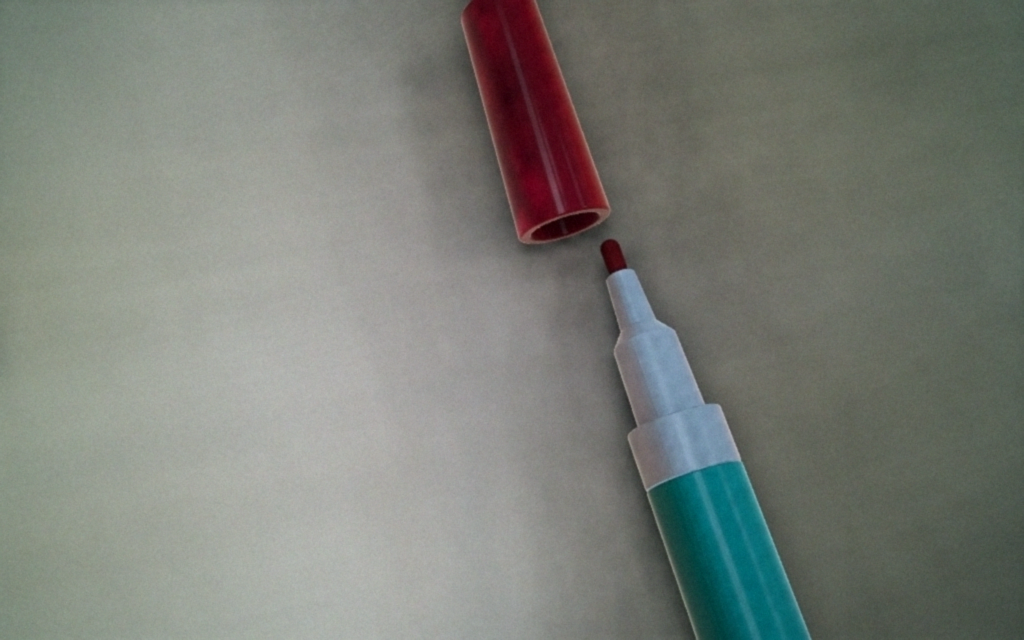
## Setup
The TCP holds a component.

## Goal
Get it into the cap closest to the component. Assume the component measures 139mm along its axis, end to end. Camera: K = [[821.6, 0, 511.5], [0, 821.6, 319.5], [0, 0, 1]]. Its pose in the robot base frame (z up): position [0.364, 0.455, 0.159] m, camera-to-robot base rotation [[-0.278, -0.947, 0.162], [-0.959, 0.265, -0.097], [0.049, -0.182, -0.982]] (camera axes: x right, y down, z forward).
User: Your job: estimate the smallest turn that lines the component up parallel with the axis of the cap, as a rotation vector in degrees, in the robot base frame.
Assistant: [0, -11, 0]

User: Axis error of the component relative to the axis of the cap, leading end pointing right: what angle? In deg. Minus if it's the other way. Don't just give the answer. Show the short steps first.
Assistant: Leading end at (607, 240)
50 mm back along its center line: (707, 515)
If it were straight, that would be at (694, 516)
The difference has a component of 10.9 px right
At about 6.19 px/mm, that's 10.9 / 6.19 = 1.8 mm
Its back end leans asin(1.8 / 50) = 2° that way, so its leading end points left
=> -2

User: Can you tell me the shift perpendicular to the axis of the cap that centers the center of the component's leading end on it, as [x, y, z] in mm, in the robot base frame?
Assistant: [0.0, 7.1, 2.7]

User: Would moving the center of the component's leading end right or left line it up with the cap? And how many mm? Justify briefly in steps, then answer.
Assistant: Leading end at (607, 240), cap at (565, 226)
Gap along the axis ≈ 3.8 mm
Pushed straight in, it lands at (601, 221)
Its miss has a component of 36.0 px right
Scale that way ≈ 5.68 px/mm
Offset = 36.0 / 5.68 = 6.3 mm
=> Left, 6.3 mm

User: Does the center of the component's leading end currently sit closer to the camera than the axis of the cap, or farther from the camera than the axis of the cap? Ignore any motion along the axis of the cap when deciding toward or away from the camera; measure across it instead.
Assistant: Farther

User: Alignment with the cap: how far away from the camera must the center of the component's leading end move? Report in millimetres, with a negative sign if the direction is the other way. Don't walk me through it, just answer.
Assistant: -4.2

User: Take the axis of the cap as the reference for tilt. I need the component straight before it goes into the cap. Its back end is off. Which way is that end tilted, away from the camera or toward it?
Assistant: Toward the camera.

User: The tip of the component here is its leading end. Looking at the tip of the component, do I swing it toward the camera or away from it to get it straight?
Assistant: Toward

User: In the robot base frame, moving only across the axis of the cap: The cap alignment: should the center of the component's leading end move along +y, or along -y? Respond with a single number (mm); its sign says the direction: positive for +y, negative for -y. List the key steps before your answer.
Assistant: Move right ≈ -6.3 mm, along [0.00, -0.98, 0.22]
Move farther from the camera ≈ -4.2 mm, along [0.01, -0.22, -0.98]
y: -6.3 × -0.98 + -4.2 × -0.22 = 7.1 mm
=> +7.1

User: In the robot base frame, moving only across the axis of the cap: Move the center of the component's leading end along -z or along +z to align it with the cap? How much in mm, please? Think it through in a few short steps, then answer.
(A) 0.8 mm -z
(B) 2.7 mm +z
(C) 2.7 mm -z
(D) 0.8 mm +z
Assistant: Move right ≈ -6.3 mm, along [0.00, -0.98, 0.22]
Move farther from the camera ≈ -4.2 mm, along [0.01, -0.22, -0.98]
z: -6.3 × 0.22 + -4.2 × -0.98 = 2.7 mm
=> B

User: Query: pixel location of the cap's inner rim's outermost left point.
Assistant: (531, 237)

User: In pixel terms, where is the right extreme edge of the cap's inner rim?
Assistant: (599, 215)

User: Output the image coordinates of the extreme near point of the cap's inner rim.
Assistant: (561, 218)

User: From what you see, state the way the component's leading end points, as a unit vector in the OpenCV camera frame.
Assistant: [-0.28, -0.90, 0.34]

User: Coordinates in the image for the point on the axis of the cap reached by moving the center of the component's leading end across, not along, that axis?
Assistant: (571, 247)
